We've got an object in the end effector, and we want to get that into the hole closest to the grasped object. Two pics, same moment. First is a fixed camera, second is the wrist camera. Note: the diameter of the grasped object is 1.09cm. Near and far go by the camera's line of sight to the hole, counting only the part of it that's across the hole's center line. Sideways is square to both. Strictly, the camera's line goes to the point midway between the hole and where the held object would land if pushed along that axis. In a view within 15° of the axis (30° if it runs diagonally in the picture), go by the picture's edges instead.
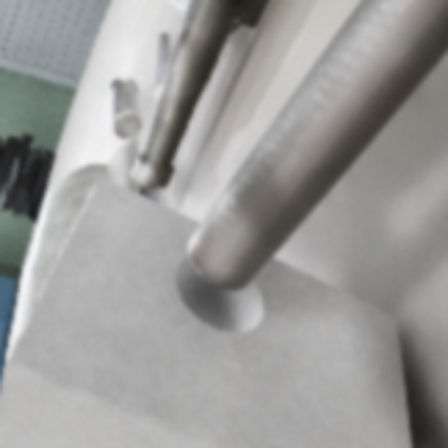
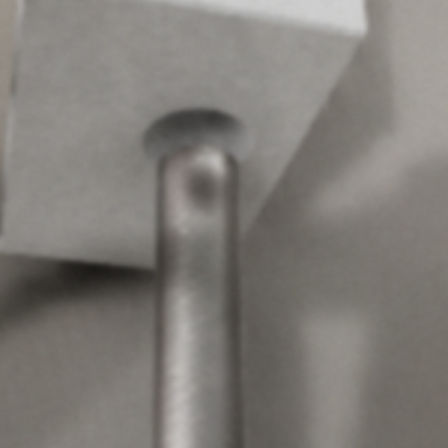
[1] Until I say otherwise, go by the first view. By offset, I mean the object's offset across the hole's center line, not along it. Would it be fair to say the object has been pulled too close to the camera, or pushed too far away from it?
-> pulled

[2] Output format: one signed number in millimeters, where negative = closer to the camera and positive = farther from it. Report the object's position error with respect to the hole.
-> -1.7

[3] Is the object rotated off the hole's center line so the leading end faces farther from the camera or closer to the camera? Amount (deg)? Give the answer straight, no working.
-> 1° closer

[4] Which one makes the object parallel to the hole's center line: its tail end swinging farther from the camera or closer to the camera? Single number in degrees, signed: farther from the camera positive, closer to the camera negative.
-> -1

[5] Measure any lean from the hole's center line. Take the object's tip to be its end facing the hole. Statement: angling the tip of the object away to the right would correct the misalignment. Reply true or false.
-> true

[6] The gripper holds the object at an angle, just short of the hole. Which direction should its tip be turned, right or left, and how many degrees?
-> Right, 2 degrees
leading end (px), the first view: (218, 263)
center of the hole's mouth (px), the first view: (221, 291)
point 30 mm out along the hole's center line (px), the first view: (330, 144)
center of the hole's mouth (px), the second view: (197, 143)
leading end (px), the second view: (198, 164)
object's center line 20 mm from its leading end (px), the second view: (198, 304)
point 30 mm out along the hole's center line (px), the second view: (198, 344)
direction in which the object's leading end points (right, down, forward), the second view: [0.00, -0.93, 0.36]
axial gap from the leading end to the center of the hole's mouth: 5.6 mm
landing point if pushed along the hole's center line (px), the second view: (197, 129)
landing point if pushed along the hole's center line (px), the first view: (202, 286)

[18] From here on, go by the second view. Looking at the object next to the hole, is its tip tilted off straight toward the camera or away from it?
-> Its tip is tilted off toward the camera.
